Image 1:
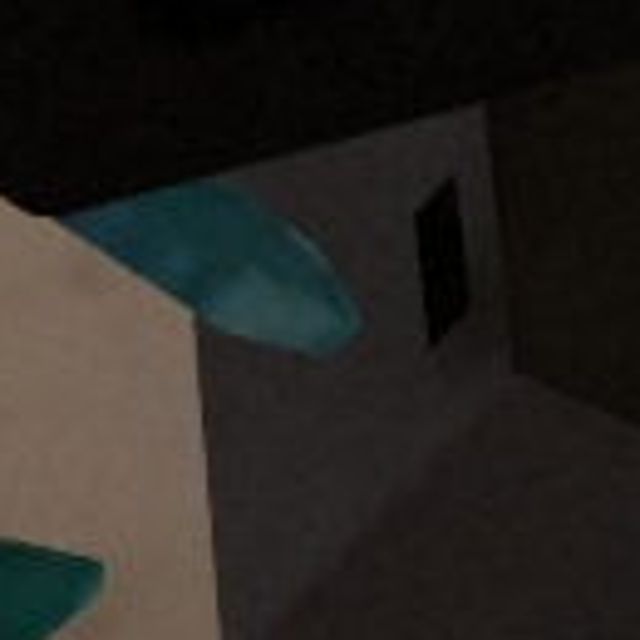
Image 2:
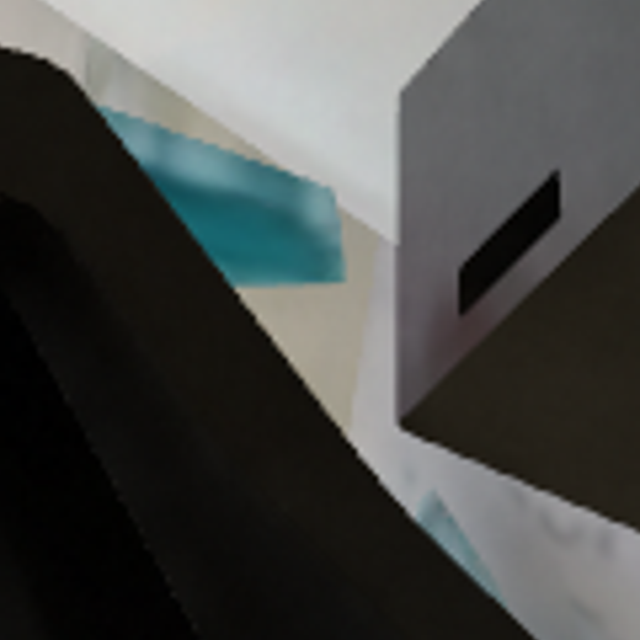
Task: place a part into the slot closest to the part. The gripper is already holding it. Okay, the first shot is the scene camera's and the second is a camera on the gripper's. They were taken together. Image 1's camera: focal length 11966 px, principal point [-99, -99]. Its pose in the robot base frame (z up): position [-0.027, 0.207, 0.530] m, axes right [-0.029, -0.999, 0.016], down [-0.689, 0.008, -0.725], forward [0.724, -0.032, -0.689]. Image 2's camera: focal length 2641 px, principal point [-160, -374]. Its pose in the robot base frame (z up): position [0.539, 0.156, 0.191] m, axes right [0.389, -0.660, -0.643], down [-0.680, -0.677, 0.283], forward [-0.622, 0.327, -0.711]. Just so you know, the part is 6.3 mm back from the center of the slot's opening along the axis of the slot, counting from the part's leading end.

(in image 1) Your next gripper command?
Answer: Tilt the part's rear end 7° toward the bottom of the picture and 5° further from the camera, pivoting on its leading end. Turn it 5° clockwise, as seen from its rear end. Move the part 6 mm toward the top of the picture and 5 mm further from the camera. Then guide it straight in.
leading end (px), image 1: [344, 330]
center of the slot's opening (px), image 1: [441, 260]
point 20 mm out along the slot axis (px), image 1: [141, 121]
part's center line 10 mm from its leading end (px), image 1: [210, 242]
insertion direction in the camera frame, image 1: [0.83, 0.39, 0.40]
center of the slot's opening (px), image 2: [508, 244]
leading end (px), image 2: [348, 257]
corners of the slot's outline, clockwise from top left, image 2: [558, 166], [561, 217], [459, 320], [458, 268]
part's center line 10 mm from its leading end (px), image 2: [202, 212]
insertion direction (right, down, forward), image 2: [0.90, 0.41, 0.11]
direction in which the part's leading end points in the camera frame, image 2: [0.92, 0.32, 0.24]
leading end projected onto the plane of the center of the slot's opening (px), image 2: [438, 296]
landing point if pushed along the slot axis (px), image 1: [438, 374]
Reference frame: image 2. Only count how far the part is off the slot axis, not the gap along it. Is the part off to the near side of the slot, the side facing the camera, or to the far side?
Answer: far
